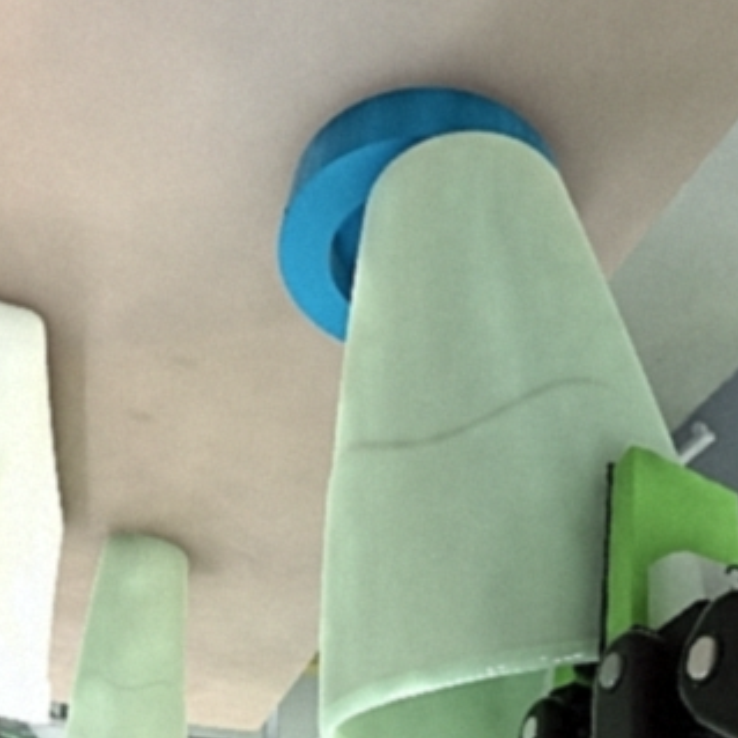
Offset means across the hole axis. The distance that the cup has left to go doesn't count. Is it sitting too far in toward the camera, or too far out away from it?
Too far in toward the camera
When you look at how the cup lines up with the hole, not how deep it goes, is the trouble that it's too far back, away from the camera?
No
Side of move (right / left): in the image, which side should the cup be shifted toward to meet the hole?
Left
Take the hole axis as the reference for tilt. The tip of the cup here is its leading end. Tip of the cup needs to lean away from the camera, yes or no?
No
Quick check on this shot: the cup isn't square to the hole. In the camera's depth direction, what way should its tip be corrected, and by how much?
Toward the camera, 1.5°
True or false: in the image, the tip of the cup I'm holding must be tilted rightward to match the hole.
True
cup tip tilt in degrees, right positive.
-2.3
